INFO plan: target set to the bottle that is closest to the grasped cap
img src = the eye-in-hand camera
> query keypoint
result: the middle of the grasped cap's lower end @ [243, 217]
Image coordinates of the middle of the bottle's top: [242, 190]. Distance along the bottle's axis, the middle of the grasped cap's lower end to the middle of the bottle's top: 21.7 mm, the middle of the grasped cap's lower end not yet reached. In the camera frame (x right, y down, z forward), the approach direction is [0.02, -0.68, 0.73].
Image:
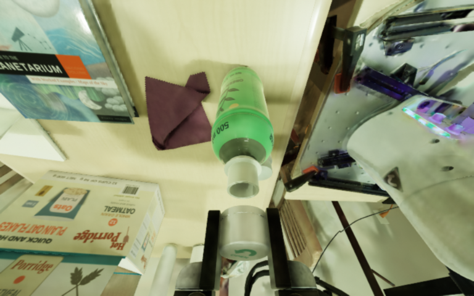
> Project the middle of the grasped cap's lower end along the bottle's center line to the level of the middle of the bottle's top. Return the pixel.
[243, 189]
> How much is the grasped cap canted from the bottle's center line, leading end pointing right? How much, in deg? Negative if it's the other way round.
-1
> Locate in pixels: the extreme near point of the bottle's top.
[242, 181]
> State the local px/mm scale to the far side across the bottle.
0.7
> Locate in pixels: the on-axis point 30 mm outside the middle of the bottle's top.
[243, 232]
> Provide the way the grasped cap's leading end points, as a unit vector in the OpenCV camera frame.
[0.00, -0.63, 0.77]
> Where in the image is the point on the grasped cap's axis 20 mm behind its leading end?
[244, 251]
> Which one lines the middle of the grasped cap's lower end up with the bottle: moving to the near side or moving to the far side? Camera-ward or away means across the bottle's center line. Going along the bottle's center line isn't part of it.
far side
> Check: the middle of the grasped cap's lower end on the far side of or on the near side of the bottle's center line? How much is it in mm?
near side, 2 mm
